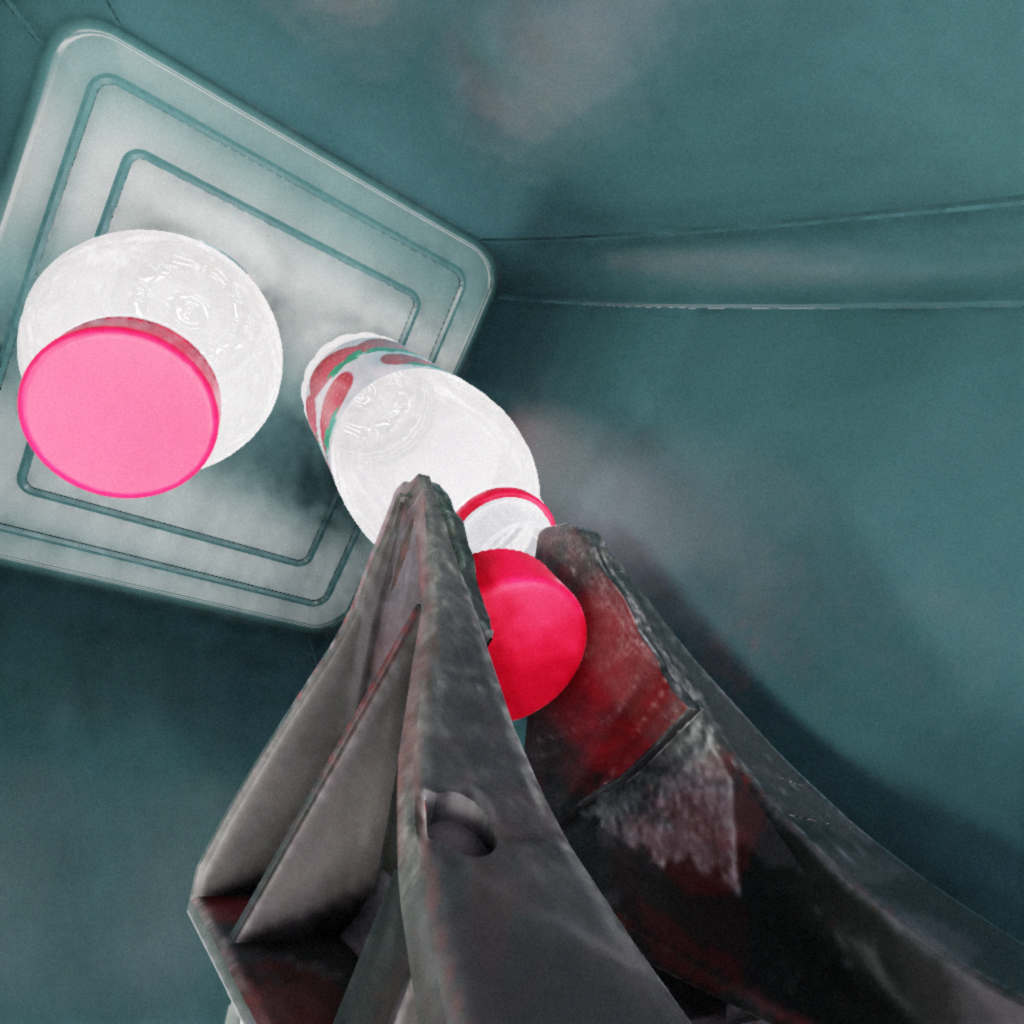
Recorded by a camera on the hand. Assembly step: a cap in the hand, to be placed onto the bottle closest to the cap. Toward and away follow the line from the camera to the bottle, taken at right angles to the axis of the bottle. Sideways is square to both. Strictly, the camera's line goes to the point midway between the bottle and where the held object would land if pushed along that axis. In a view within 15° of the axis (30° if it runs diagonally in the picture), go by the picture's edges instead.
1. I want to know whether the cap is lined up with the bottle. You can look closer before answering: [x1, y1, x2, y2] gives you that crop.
[170, 390, 630, 850]
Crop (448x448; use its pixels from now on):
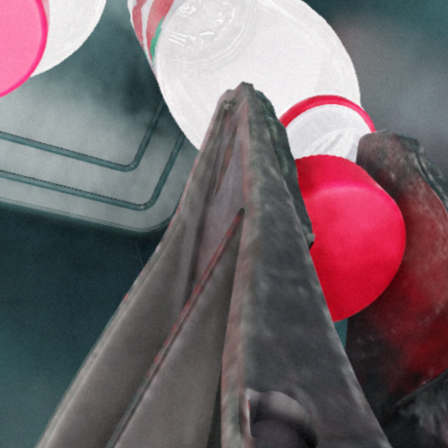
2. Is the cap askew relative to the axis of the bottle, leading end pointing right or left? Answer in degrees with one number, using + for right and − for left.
-1.2
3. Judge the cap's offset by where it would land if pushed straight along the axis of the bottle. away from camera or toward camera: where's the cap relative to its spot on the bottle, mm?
toward camera, 11.7 mm
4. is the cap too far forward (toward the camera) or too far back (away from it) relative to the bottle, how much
too far forward, 11.7 mm
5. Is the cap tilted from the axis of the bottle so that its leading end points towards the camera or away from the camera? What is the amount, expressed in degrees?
0.6° away
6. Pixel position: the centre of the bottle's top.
(342, 173)
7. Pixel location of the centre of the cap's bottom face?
(311, 224)
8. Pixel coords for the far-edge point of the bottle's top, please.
(366, 205)
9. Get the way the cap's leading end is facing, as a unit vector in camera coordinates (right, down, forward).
[-0.38, -0.33, 0.86]
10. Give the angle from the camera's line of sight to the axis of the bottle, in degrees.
34.6
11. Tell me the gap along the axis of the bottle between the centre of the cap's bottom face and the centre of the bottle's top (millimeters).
24.2
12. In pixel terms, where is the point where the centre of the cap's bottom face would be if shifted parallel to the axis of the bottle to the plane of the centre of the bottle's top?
(276, 175)
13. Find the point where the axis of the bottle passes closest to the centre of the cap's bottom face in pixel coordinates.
(385, 220)
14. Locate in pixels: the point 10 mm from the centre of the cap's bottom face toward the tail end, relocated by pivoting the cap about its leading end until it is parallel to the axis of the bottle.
(328, 249)
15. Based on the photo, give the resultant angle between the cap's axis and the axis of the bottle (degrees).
1.3
